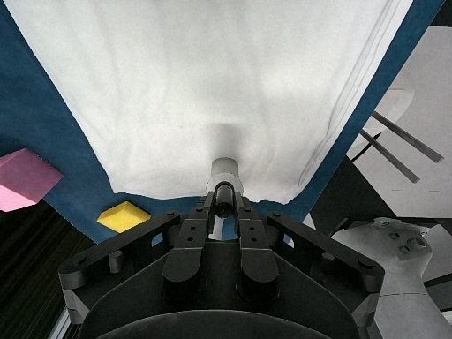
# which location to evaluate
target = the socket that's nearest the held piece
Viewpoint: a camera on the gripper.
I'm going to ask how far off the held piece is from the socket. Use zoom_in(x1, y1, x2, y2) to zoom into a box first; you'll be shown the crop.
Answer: zoom_in(180, 140, 280, 240)
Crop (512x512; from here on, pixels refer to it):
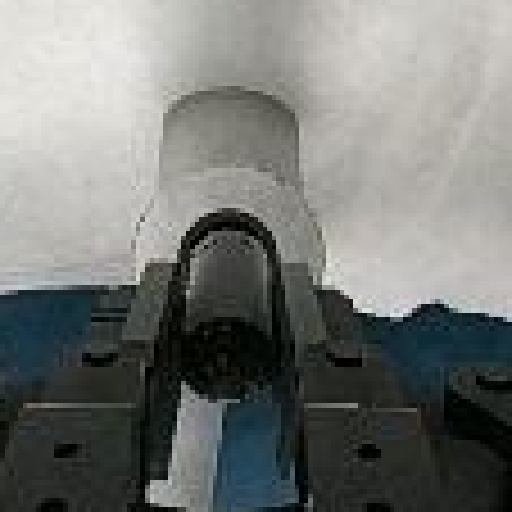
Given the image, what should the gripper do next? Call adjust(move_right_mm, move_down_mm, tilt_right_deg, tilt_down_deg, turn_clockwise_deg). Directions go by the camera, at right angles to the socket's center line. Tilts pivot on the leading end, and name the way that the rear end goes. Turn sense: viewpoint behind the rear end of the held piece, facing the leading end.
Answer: adjust(-0.2, 2.5, 1, -11, 0)
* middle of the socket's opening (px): [228, 260]
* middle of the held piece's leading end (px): [229, 266]
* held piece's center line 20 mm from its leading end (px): [228, 304]
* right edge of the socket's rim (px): [269, 260]
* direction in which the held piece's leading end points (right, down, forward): [0.00, -0.21, 0.98]
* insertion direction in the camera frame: [-0.01, -0.02, 1.00]
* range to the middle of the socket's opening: 20.4 cm
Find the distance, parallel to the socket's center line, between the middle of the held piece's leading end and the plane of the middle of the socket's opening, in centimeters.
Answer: Unclear from nearly end-on: probably 1.00 to 3.10 cm. A side view would settle it.
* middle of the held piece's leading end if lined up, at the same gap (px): [228, 278]
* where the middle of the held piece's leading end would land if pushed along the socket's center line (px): [229, 249]
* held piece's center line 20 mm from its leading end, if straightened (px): [230, 283]
